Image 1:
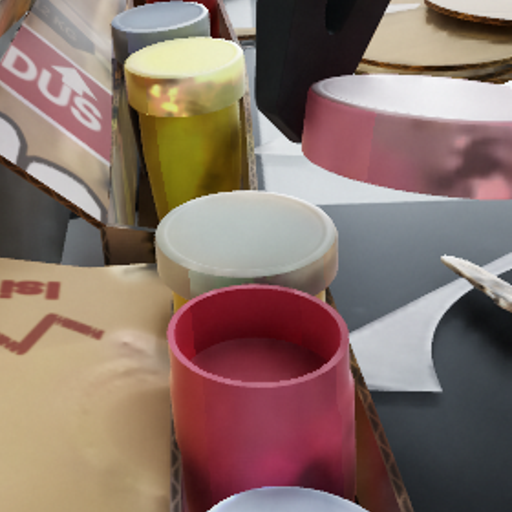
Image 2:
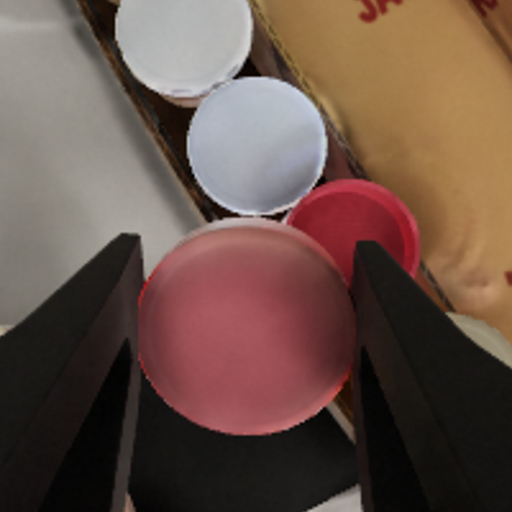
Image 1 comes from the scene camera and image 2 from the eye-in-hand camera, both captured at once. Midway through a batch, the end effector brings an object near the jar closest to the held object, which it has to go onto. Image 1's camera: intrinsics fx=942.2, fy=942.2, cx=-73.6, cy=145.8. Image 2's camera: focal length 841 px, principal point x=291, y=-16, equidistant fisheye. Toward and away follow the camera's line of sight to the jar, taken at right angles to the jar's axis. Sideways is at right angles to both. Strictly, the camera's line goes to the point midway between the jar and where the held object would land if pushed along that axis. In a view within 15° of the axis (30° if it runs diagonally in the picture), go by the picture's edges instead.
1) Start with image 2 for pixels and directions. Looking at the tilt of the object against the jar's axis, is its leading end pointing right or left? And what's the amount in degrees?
2 deg right
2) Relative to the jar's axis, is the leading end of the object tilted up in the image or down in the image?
up
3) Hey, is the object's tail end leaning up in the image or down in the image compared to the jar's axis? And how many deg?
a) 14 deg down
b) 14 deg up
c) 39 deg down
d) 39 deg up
a
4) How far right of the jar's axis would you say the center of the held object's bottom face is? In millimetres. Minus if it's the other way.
-19
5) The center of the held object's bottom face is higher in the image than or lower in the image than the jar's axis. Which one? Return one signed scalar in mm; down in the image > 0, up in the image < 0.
12
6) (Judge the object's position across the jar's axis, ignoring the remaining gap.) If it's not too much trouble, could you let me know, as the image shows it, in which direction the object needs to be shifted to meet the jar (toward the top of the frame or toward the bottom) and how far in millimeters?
Toward the top of the frame, 12 mm
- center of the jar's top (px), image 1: x=255, y=331
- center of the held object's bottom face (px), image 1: x=426, y=163
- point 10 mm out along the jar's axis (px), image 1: x=250, y=273
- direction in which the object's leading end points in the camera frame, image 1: [-0.01, 0.97, 0.26]
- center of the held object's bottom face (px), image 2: x=247, y=318
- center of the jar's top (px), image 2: x=351, y=247
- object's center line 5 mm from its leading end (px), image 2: x=246, y=327
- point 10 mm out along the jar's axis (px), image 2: x=360, y=243
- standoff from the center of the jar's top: 25 mm
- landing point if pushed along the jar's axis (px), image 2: x=244, y=316
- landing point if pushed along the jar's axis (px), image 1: x=425, y=325
